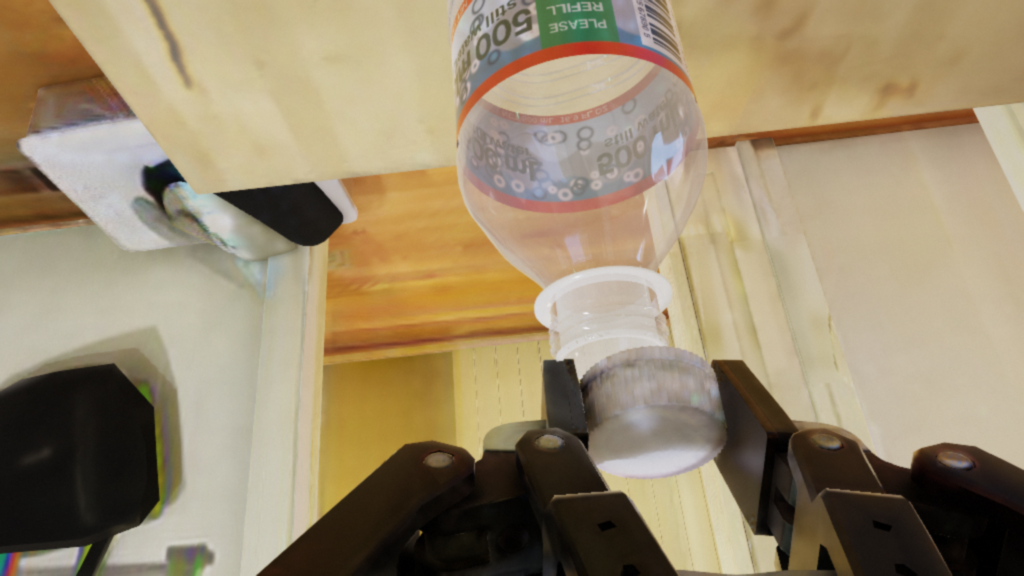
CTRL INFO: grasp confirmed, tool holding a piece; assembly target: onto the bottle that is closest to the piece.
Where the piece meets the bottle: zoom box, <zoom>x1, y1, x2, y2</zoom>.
<zoom>480, 250, 790, 560</zoom>
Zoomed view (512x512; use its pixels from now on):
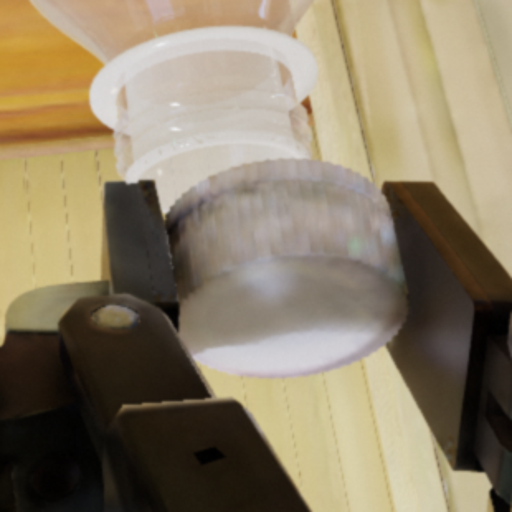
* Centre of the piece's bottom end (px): (273, 227)
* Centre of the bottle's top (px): (217, 180)
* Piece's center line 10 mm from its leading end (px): (284, 291)
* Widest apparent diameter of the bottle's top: 186 px
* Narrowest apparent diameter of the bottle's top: 71 px
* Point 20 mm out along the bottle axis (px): (240, 324)
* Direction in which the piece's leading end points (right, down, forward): [-0.01, -0.73, 0.69]
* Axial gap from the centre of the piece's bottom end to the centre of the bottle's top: 7.0 mm
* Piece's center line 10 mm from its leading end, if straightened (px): (286, 299)
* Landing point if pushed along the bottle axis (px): (265, 179)

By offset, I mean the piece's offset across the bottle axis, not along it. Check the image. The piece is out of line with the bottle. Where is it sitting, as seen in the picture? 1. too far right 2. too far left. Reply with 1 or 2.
1

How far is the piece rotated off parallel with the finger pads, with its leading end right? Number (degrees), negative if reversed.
-1

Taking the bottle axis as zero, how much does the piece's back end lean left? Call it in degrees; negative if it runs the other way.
1

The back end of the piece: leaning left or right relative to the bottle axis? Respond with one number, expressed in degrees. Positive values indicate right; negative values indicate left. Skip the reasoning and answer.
-1

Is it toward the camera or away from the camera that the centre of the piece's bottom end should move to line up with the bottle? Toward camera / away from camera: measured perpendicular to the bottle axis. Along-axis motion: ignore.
Toward

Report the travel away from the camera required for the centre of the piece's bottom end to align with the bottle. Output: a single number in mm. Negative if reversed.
-2.2

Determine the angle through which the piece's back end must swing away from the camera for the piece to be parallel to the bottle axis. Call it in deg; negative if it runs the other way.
15

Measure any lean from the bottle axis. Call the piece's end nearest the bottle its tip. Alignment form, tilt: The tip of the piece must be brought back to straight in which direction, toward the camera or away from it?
The tip must be brought back 15° toward the camera.
